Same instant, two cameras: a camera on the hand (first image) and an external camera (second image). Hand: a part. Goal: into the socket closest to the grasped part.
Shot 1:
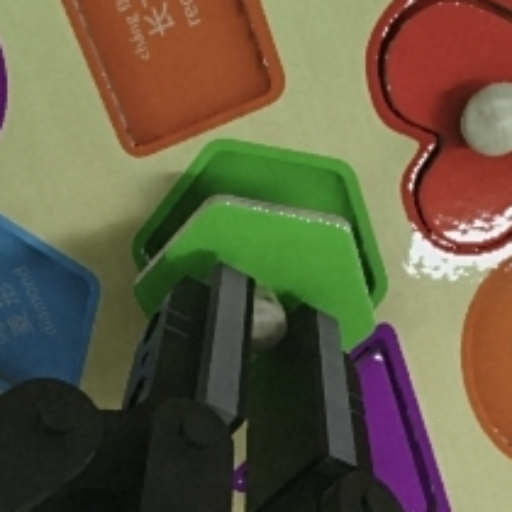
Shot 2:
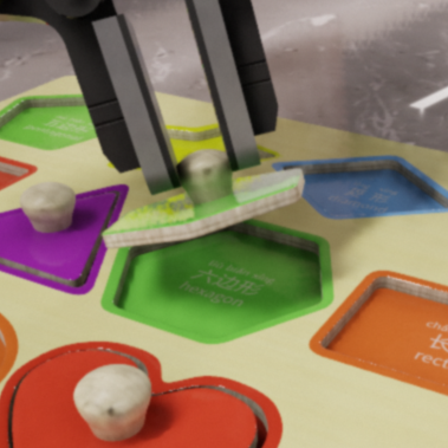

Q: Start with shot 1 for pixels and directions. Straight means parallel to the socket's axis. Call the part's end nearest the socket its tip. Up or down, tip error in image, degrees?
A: Up 22°
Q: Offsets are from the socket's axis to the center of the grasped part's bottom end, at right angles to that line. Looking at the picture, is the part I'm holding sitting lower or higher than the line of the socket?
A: lower
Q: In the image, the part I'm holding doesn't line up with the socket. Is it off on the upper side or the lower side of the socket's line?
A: lower
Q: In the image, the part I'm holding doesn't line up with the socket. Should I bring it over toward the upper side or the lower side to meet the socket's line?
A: upper
